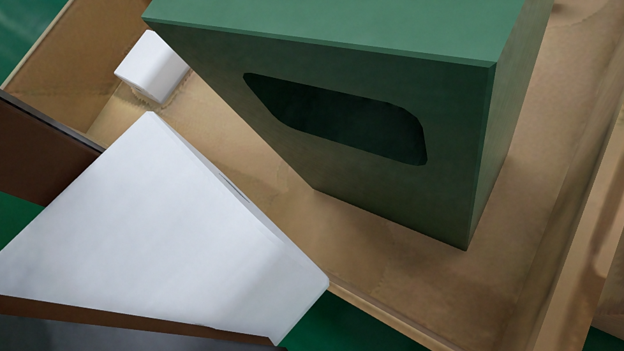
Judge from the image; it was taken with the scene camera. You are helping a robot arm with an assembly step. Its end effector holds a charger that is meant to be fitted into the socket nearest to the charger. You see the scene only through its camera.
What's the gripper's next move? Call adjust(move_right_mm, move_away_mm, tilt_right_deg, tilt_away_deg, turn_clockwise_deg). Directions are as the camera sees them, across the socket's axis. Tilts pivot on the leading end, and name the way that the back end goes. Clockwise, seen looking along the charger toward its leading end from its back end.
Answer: adjust(12.0, 16.4, 14, -4, 7)
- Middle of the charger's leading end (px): [233, 187]
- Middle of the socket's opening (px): [330, 119]
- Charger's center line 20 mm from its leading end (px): [161, 261]
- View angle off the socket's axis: 68°
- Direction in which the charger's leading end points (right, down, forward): [0.68, -0.73, 0.12]
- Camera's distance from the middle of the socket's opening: 9.1 cm
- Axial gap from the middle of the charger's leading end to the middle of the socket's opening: 30 mm
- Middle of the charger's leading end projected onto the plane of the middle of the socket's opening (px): [301, 69]
